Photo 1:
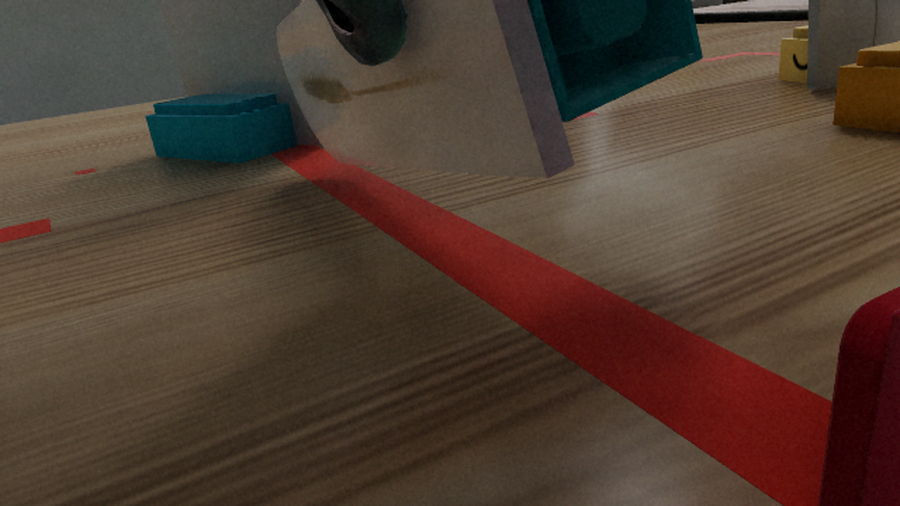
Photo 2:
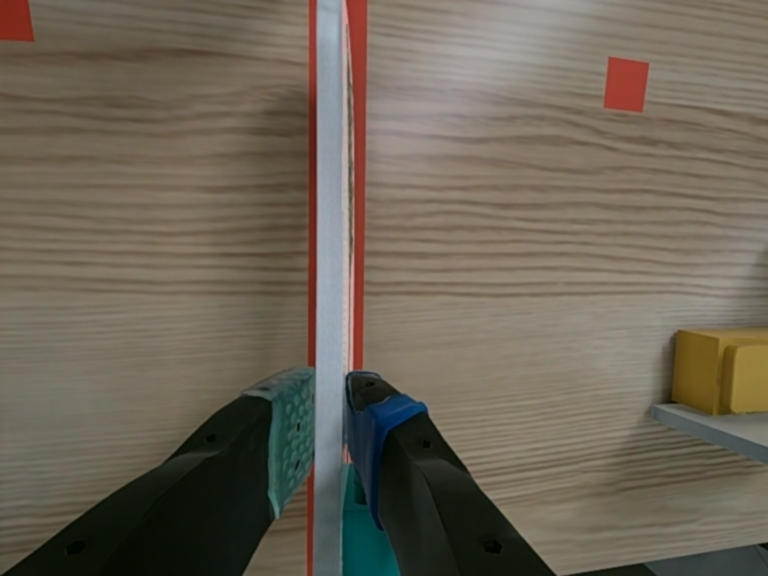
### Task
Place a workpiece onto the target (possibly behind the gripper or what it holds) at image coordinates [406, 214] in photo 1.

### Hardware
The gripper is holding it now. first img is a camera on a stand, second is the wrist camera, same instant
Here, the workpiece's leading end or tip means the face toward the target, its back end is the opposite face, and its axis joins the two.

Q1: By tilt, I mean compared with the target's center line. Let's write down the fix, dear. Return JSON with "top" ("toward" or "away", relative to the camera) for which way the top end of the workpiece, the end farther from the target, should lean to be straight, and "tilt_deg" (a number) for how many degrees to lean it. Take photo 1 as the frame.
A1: {"top": "toward", "tilt_deg": 3}

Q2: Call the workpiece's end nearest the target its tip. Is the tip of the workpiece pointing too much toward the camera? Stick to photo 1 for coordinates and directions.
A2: Yes
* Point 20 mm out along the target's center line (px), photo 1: (396, 143)

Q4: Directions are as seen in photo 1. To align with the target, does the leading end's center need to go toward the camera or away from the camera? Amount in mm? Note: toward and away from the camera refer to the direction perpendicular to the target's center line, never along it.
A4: Toward, 0.7 mm

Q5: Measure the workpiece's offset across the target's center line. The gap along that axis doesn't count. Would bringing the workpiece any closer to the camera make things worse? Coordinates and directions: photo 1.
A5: No
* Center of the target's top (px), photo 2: (336, 278)

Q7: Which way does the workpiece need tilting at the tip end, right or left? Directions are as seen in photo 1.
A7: Left

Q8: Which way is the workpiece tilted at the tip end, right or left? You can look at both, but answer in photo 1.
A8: Right
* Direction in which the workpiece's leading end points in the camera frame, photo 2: [-0.03, 0.05, 1.00]
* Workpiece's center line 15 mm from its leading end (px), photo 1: (383, 113)
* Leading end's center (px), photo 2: (344, 280)
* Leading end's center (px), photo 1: (403, 166)
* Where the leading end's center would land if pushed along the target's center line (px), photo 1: (409, 213)

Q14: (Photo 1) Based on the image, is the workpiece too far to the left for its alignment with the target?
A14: No
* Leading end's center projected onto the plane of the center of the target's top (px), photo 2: (339, 277)

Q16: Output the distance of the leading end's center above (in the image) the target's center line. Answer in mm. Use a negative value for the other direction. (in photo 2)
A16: 0.3
